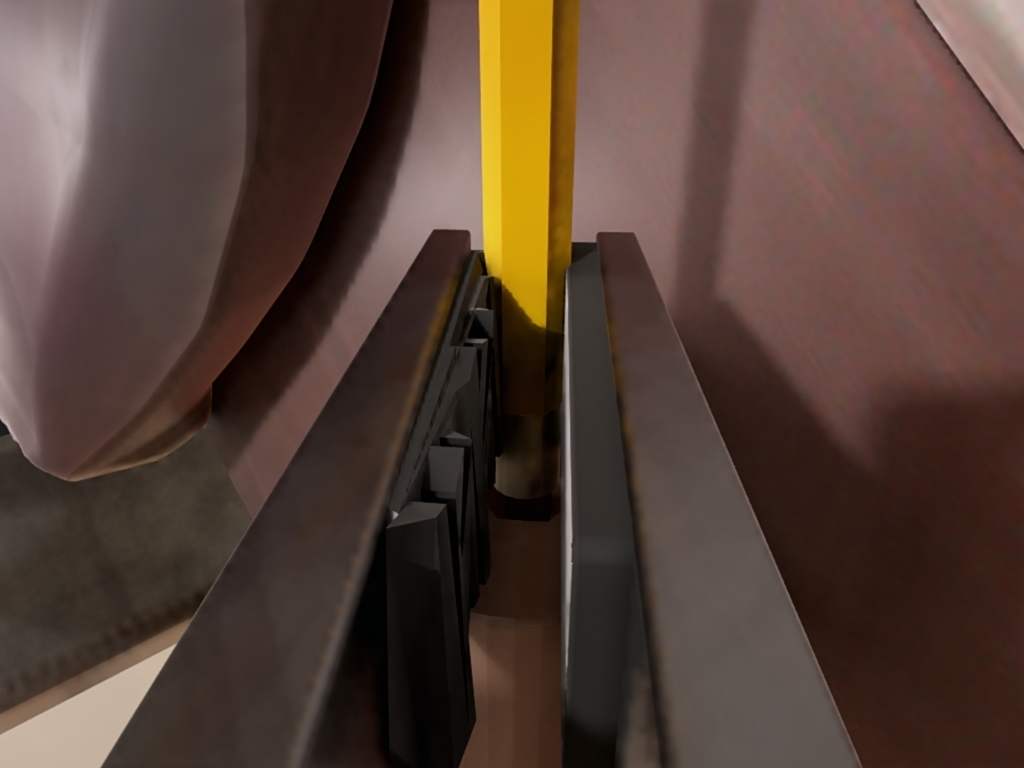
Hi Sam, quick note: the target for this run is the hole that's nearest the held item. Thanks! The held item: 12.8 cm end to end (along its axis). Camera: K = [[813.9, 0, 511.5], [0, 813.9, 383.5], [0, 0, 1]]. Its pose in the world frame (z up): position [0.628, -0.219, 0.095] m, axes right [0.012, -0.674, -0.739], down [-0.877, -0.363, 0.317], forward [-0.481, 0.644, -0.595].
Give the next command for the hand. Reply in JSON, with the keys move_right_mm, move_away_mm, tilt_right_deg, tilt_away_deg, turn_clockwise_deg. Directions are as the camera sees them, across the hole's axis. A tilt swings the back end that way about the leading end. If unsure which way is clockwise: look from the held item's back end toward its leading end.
{"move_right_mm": 0.1, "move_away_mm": 0.1, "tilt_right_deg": 1, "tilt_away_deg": 0, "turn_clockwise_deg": 0}

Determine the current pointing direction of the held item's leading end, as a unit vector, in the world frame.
[-1.00, -0.01, -0.01]

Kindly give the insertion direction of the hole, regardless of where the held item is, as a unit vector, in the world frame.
[-1.00, 0.00, 0.00]

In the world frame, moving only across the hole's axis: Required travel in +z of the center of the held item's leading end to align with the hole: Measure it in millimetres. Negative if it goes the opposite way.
-0.1

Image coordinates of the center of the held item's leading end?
(525, 478)

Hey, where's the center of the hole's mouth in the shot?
(526, 493)

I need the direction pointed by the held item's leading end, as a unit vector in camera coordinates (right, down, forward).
[0.00, 0.87, 0.49]

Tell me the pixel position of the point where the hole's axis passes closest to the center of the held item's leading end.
(526, 478)

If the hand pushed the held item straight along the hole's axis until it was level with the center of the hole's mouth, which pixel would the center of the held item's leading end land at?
(525, 493)

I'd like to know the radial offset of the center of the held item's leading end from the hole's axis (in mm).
0.1
